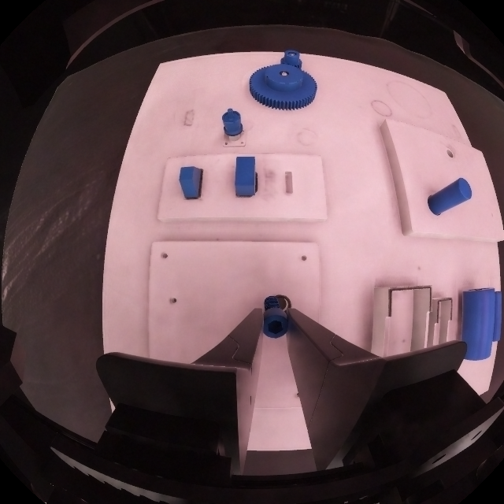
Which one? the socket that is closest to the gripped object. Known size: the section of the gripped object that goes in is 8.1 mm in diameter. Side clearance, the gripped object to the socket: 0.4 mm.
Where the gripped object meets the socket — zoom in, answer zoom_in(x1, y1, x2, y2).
zoom_in(200, 240, 300, 340)
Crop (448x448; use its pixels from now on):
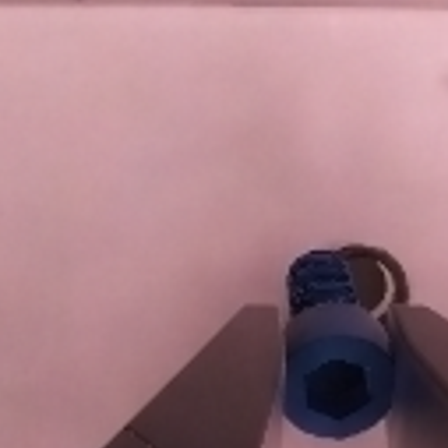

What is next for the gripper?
Swing the gripped object's back end 20.9 deg up in the image, pivoting on its leading end. Move the gripped object 6.2 mm right and 2.5 mm down in the image. Then push it straight in.

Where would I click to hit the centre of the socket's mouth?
(361, 290)

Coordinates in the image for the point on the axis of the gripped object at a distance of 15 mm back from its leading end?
(327, 331)

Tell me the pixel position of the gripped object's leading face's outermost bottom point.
(317, 306)

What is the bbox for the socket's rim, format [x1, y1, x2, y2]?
[329, 257, 394, 322]

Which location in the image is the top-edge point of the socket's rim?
(361, 257)

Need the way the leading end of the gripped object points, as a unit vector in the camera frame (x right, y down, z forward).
[0.01, -0.20, 0.98]

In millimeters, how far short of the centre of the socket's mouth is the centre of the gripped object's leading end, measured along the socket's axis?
Hard to tell when looking along the axis: roughly 0 to 12 mm. A side view would settle it.

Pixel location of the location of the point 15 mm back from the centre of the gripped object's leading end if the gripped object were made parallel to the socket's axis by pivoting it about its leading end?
(324, 285)

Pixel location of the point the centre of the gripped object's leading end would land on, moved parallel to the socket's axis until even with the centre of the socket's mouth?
(315, 273)
